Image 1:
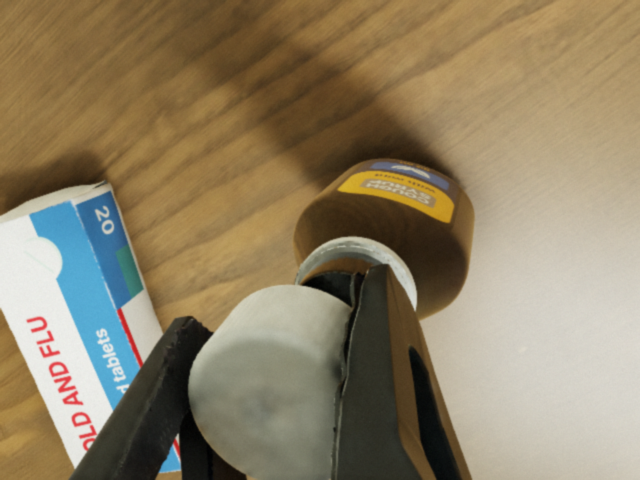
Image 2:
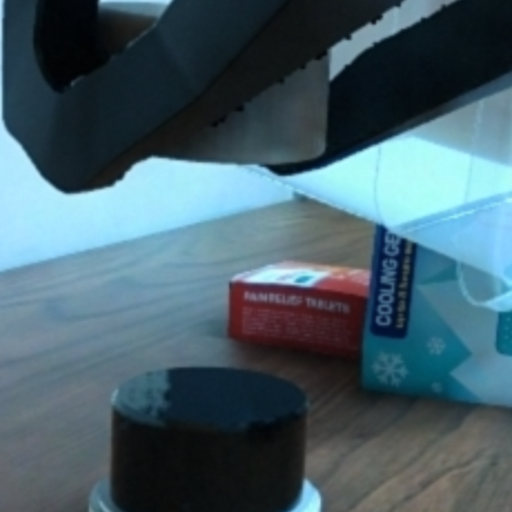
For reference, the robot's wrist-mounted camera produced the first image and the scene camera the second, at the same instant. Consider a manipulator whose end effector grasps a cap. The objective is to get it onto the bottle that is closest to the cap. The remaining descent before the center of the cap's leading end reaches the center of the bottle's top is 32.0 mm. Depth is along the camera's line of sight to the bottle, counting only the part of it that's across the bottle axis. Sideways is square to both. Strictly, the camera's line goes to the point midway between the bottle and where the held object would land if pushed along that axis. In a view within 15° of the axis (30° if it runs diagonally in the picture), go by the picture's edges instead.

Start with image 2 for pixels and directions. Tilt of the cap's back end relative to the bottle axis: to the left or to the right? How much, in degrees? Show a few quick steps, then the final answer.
Leading end at (206, 139)
10 mm back along its center line: (209, 60)
If it were straight, that would be at (210, 60)
The difference has a component of 0.1 px to the left
At about 8.15 px/mm, that's 0.1 / 8.15 = 0.0 mm
Its back end leans asin(0.0 / 10) = 0° that way
Answer: 0°
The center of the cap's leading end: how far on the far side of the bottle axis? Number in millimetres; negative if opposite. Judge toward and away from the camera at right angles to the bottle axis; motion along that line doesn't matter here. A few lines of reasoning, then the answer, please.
Image 2: leading end at (206, 139), bottle at (213, 392)
Image 1: leading end at (301, 362), bottle at (339, 324)
Let g be the gap along the axis, d the offset away from image 2's camera, and s the offset to the right in image 2
s ≈ -2.5 mm
In image 2 it looks 32.3 mm out along the axis: 0.95 g + 0.31 d = 32.3
In image 1 it looks 9.2 mm out along the axis: 0.45 g - 0.89 d - 0.01 s = 9.2
Solving: g = 32.1 mm, d = 5.9 mm
Answer: +5.9
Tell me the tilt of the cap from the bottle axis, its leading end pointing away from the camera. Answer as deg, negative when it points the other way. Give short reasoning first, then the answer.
If it were straight, the cap would be seen about 85° from end-on
It's seen about 80° from end-on
Its back end leans 85 - 80 = 5° nearer to the camera, so its leading end points further from the camera
Answer: +5
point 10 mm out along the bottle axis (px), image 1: (329, 343)
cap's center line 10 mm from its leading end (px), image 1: (282, 394)
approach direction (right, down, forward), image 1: [0.25, -0.29, 0.93]
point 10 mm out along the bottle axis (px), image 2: (217, 318)
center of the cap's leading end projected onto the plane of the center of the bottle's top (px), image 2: (194, 378)
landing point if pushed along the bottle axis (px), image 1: (341, 297)
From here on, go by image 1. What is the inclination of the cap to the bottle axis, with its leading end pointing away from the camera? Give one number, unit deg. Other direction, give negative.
-5
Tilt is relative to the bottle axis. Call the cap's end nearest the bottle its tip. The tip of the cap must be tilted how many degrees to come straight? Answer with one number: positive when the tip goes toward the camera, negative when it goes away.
-5°
